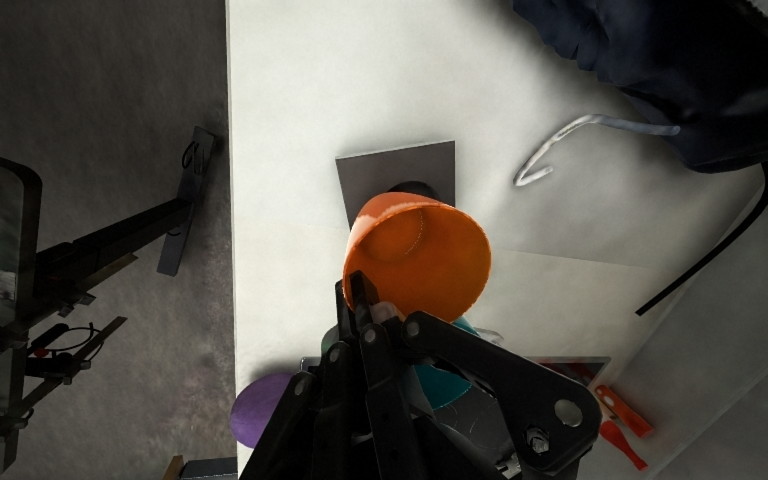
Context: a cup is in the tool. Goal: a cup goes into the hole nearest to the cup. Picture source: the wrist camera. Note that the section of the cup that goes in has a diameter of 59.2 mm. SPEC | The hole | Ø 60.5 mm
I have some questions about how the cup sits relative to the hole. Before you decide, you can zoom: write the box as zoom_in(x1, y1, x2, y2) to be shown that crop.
zoom_in(270, 100, 510, 340)
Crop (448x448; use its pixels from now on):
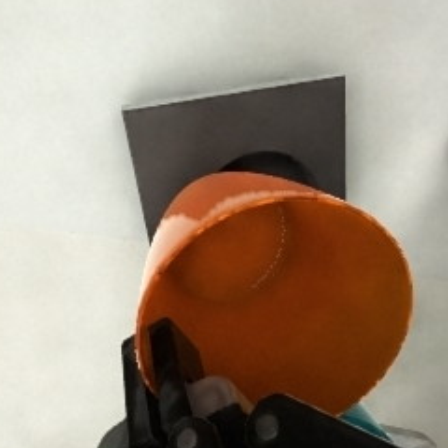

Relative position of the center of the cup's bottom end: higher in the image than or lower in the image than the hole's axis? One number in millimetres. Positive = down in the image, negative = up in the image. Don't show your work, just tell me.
0.6

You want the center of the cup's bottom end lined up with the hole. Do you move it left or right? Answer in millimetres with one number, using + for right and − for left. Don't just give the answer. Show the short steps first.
Leading end at (222, 231), hole at (261, 217)
Gap along the axis ≈ 13.6 mm
Pushed straight in, it lands at (216, 221)
Its miss has a component of 44.8 px left
Scale that way ≈ 2.14 px/mm
Offset = 44.8 / 2.14 = 20.9 mm
Answer: 20.9

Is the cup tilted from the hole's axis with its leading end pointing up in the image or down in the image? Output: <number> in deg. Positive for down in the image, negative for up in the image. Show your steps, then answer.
Leading end at (222, 231)
50 mm back along its center line: (253, 285)
If it were straight, that would be at (253, 283)
The difference has a component of 1.8 px down in the image
At about 2.74 px/mm, that's 1.8 / 2.74 = 0.7 mm
Its tail end leans asin(0.7 / 50) = 1° that way, so its leading end points up in the image
Answer: -1

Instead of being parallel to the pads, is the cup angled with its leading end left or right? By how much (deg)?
4 degrees left

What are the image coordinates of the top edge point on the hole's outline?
(264, 151)

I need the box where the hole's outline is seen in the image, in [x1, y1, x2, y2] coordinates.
[196, 151, 323, 276]

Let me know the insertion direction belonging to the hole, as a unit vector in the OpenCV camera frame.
[-0.18, -0.40, 0.90]

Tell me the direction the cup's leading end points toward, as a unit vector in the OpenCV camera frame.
[-0.18, -0.41, 0.89]
